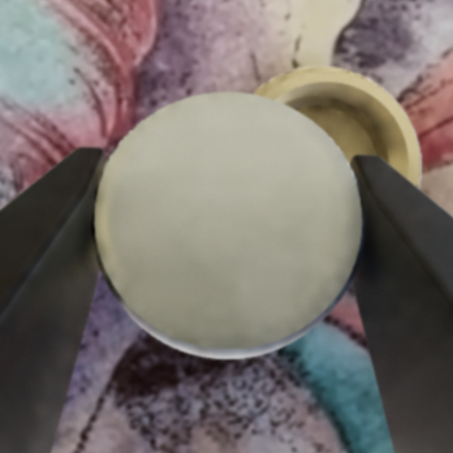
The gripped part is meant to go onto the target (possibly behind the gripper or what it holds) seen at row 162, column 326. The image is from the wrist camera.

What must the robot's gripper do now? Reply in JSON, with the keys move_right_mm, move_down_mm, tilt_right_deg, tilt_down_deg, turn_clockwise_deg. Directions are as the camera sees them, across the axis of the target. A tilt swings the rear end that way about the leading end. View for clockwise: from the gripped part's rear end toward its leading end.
{"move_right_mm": 17.8, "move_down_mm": -10.9, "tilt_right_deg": -2, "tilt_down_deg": 18, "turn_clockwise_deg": 0}
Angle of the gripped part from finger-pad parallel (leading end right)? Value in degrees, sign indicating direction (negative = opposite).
0.2
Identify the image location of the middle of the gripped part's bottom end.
[227, 225]
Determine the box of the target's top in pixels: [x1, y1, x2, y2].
[234, 71, 419, 255]
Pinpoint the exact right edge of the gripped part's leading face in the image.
[354, 227]
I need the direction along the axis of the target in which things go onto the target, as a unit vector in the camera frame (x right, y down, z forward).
[0.00, 0.07, 1.00]
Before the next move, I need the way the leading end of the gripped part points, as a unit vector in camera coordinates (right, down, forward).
[-0.04, 0.38, 0.92]
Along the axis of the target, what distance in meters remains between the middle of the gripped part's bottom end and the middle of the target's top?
Unclear when looking along the axis: probably 0.0090 to 0.0210 m. A look from the side would help.
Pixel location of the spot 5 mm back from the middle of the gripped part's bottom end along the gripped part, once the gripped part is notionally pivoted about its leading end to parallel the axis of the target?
[227, 227]
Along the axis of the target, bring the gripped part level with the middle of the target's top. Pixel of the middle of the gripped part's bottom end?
[228, 222]
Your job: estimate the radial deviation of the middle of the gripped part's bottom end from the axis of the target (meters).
0.0209 m
